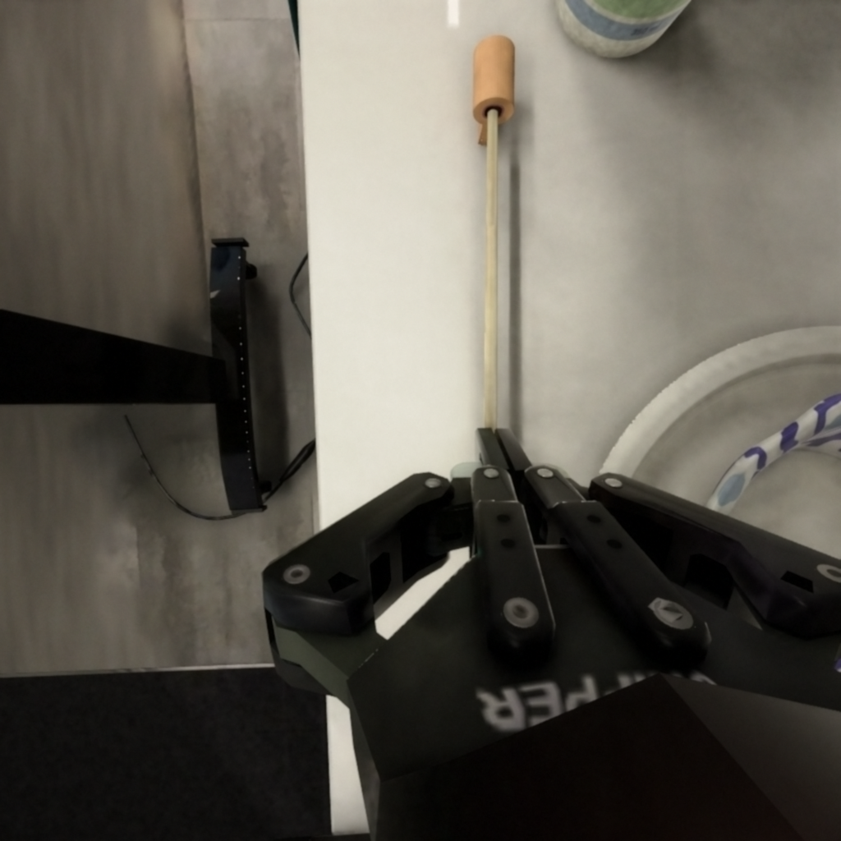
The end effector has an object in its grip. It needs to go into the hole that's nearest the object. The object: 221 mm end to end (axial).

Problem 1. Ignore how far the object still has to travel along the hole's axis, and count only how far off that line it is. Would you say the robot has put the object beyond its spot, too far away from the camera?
No
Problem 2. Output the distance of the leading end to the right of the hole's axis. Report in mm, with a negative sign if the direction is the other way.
-0.2
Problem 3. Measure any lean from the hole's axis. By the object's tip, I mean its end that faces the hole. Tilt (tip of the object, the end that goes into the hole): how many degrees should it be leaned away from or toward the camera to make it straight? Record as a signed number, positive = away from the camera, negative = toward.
-1.7°
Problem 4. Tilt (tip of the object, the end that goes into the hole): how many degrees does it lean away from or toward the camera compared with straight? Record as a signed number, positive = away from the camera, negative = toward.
1.7°
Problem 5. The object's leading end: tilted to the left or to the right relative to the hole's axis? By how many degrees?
left, 0.4°
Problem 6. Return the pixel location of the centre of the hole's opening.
(493, 112)
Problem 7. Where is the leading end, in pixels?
(492, 111)
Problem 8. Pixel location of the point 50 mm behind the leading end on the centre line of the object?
(491, 233)
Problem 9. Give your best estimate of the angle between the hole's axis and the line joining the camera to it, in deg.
55.8°
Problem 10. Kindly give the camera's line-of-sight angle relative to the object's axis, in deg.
54.1°
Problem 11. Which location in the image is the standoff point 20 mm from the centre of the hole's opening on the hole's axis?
(492, 160)
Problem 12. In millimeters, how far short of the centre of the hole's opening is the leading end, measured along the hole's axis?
2.2 mm
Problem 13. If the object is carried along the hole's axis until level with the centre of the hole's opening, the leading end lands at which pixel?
(492, 106)
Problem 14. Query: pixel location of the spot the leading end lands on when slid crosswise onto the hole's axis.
(493, 117)
